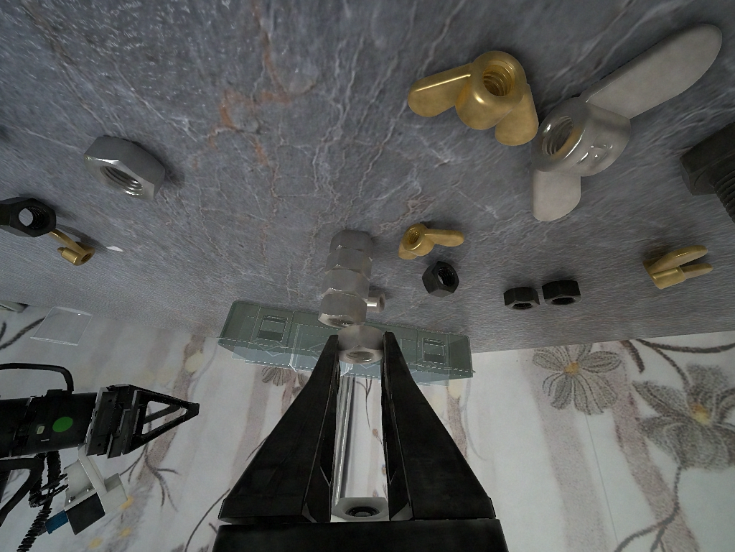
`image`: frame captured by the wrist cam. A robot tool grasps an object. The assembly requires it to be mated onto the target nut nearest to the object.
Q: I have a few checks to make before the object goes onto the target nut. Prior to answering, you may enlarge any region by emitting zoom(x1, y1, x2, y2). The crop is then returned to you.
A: zoom(290, 250, 450, 410)
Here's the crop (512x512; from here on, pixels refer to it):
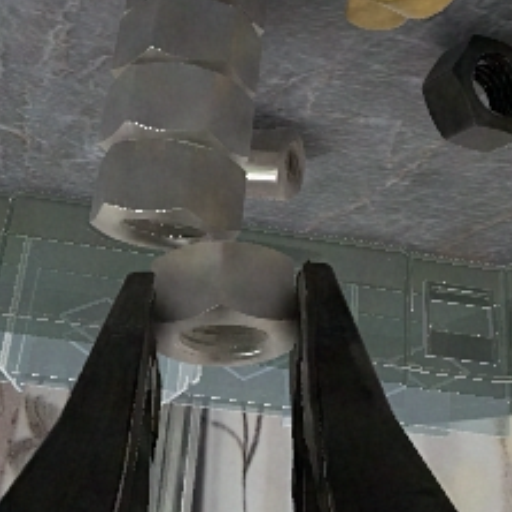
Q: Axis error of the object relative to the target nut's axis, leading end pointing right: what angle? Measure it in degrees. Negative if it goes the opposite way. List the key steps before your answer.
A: Leading end at (223, 269)
10 mm back along its center line: (223, 326)
If it were straight, that would be at (216, 329)
The difference has a component of 6.0 px right
At about 6.02 px/mm, that's 6.0 / 6.02 = 1.0 mm
Its rear end leans asin(1.0 / 10) = 6° that way, so its leading end points left
Answer: -6
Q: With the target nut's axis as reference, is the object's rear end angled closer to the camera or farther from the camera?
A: closer
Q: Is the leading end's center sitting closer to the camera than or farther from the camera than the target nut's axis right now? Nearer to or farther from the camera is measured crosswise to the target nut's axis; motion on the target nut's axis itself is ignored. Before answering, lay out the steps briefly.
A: Leading end at (223, 269), target nut at (163, 235)
Gap along the axis ≈ 3.6 mm
Pushed straight on, it lands at (226, 248)
Its miss has a component of 5.7 px farther from the camera
Scale that way ≈ 1.46 px/mm
Offset = 5.7 / 1.46 = 3.9 mm
Answer: farther
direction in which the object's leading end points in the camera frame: [-0.02, -0.80, 0.60]
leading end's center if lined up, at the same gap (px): (160, 256)
